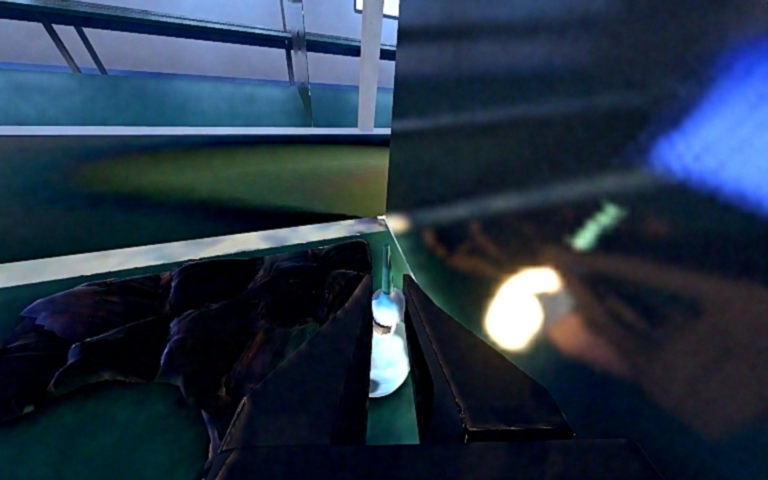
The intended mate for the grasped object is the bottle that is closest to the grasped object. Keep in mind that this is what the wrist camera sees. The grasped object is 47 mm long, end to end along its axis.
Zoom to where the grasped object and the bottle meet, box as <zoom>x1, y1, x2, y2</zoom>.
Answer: <zoom>320, 240, 420, 340</zoom>
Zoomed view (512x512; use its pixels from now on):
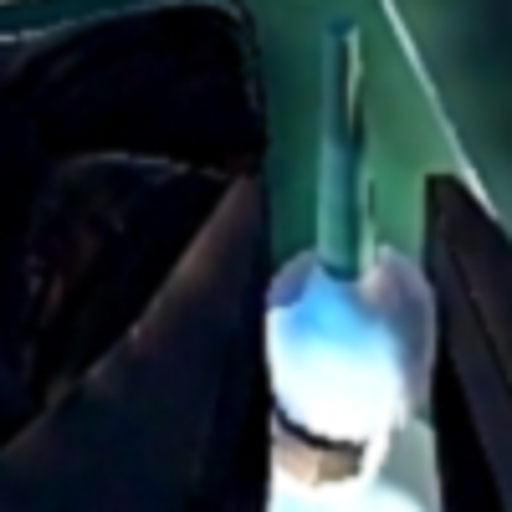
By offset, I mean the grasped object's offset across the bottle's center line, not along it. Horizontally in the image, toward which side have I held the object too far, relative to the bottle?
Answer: The right.
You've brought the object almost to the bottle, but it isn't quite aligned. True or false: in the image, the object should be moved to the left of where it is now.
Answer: True
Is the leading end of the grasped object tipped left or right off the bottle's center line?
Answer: Right
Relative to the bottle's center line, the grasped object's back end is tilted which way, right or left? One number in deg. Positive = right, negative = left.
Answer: -8
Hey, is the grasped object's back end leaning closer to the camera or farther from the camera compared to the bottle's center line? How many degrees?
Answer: 3° closer
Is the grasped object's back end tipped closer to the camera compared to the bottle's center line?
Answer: Yes
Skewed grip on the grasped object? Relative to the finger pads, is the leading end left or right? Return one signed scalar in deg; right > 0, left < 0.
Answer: +1
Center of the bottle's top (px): x=327, y=392
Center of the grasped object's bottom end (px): x=351, y=364
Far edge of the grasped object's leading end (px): x=368, y=292
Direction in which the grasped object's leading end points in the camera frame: [0.03, 0.72, 0.69]
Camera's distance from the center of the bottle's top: 12.5 cm
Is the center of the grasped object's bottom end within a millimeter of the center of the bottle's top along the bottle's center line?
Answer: No
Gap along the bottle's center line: 5.6 mm
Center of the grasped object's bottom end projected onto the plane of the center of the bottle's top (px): x=344, y=393
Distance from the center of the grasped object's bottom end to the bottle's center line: 1.7 mm
